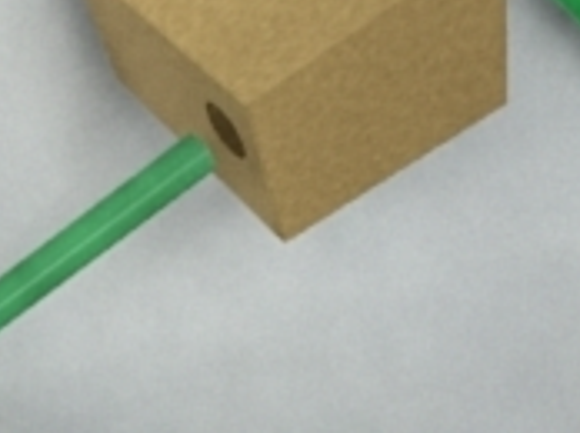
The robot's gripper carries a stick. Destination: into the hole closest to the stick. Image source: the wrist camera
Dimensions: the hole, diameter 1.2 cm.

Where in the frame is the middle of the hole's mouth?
(225, 130)
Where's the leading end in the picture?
(199, 153)
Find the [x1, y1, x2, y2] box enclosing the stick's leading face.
[184, 134, 215, 172]
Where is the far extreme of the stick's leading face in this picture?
(191, 158)
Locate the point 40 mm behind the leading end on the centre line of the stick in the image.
(9, 293)
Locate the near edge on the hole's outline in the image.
(233, 125)
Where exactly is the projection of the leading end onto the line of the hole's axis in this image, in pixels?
(194, 151)
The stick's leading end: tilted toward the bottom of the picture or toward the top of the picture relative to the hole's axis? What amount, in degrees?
up, 2°
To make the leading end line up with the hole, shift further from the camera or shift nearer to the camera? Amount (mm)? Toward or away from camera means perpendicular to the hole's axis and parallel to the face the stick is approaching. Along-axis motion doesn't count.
further, 2.7 mm
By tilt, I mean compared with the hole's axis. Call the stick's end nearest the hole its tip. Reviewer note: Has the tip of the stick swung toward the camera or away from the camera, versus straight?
The tip has swung 10° away from the camera.
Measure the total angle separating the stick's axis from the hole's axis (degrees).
10°
